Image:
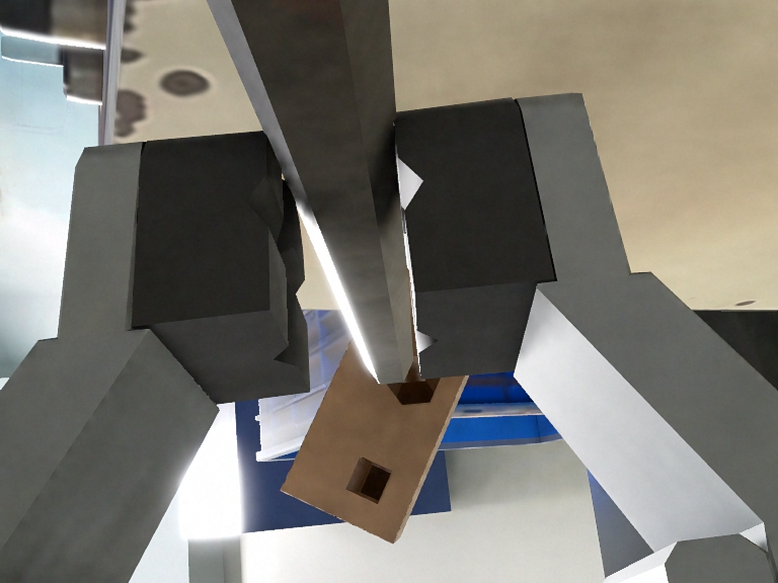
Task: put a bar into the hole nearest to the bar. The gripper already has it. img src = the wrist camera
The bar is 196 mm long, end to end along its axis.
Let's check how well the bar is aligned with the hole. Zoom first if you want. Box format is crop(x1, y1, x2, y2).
crop(320, 320, 470, 470)
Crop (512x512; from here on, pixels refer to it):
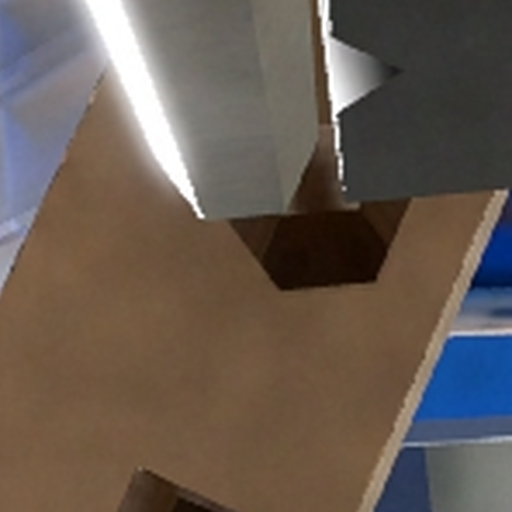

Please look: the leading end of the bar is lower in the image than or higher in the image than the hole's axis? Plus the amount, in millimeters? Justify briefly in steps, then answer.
Leading end at (237, 146), hole at (317, 206)
Gap along the axis ≈ 13.8 mm
Pushed straight in, it lands at (248, 183)
Its miss has a component of 23.3 px up in the image
Scale that way ≈ 14.79 px/mm
Offset = 23.3 / 14.79 = 1.6 mm
Answer: higher, 1.6 mm

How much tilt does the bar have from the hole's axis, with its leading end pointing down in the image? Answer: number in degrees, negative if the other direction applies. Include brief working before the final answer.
Leading end at (237, 146)
30 mm back along its center line: (213, 48)
If it were straight, that would be at (206, 41)
The difference has a component of 8.0 px down in the image
At about 19.06 px/mm, that's 8.0 / 19.06 = 0.4 mm
Its back end leans asin(0.4 / 30) = 1° that way, so its leading end points up in the image
Answer: -1

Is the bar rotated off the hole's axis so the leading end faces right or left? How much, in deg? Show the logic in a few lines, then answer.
Leading end at (237, 146)
30 mm back along its center line: (213, 48)
If it were straight, that would be at (206, 41)
The difference has a component of 6.6 px right
At about 19.46 px/mm, that's 6.6 / 19.46 = 0.3 mm
Its back end leans asin(0.3 / 30) = 1° that way, so its leading end points left
Answer: left, 1°

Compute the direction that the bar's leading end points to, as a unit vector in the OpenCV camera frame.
[0.04, 0.26, 0.97]

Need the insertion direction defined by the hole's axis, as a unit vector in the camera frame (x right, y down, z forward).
[0.05, 0.27, 0.96]
